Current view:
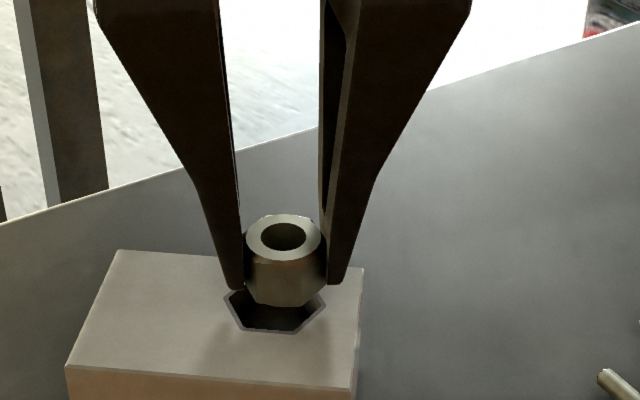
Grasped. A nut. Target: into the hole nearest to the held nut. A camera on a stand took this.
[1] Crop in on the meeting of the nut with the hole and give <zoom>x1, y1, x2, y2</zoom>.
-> <zoom>170, 170, 400, 400</zoom>
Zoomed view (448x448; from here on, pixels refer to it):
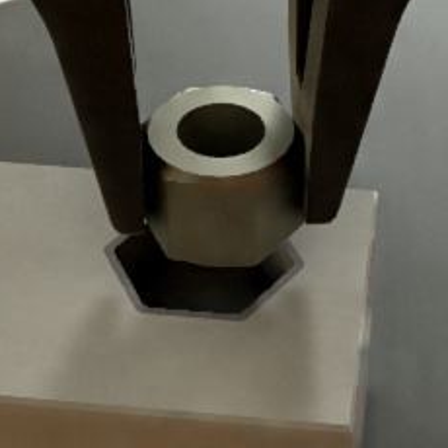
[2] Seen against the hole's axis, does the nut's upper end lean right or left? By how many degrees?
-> 0.5° left
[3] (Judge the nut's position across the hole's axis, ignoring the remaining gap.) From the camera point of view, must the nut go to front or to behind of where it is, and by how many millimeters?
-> To front, 1.4 mm
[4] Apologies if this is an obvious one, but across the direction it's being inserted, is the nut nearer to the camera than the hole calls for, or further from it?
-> further
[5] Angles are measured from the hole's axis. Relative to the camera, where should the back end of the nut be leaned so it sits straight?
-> Away from the camera
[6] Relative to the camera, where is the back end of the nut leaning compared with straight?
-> Toward the camera
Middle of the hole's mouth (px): (203, 257)
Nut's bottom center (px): (222, 219)
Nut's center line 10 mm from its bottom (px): (221, 152)
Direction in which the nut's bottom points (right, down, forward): [-0.01, 0.81, 0.58]
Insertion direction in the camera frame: [-0.02, 0.83, 0.56]
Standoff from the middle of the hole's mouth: 0.0046 m
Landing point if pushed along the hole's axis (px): (222, 249)
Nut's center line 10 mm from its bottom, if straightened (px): (222, 150)
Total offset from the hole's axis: 0.0026 m
